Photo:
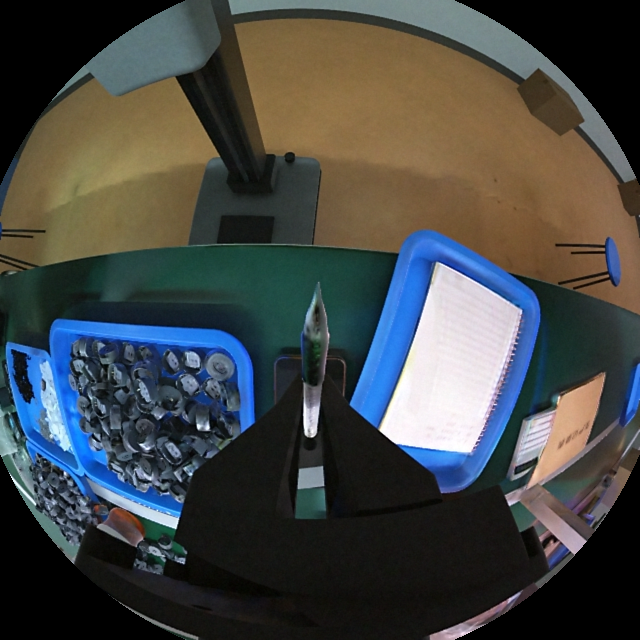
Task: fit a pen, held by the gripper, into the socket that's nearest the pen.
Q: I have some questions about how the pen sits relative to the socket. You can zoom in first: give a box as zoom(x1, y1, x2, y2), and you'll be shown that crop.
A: zoom(250, 370, 350, 470)
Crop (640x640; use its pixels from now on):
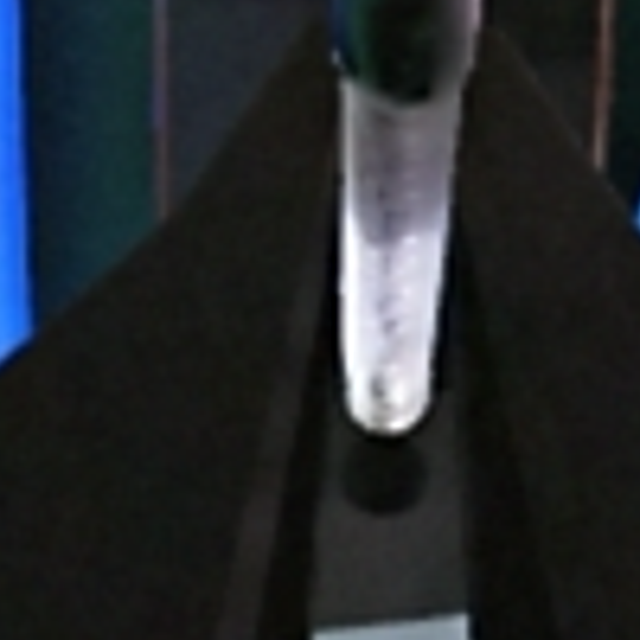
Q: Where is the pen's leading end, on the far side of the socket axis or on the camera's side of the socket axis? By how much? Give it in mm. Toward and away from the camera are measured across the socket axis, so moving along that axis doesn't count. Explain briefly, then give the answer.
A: Leading end at [386, 397], socket at [382, 475]
Gap along the axis ≈ 11.2 mm
Pushed straight in, it lands at [383, 440]
Its miss has a component of 34.7 px away from the camera
Scale that way ≈ 7.27 px/mm
Offset = 34.7 / 7.27 = 4.8 mm
So: 4.8 mm to the far side
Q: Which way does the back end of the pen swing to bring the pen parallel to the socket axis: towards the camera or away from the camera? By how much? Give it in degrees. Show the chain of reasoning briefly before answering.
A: If it were straight, the pen would be seen about 28° from end-on
It's seen about 17° from end-on
Its back end leans 28 - 17 = 11° towards the camera, so its leading end points away from the camera
So: 11° away
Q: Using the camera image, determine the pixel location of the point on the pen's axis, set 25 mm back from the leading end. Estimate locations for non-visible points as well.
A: [390, 326]
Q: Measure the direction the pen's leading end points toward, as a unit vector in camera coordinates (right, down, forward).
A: [-0.05, 0.69, 0.72]
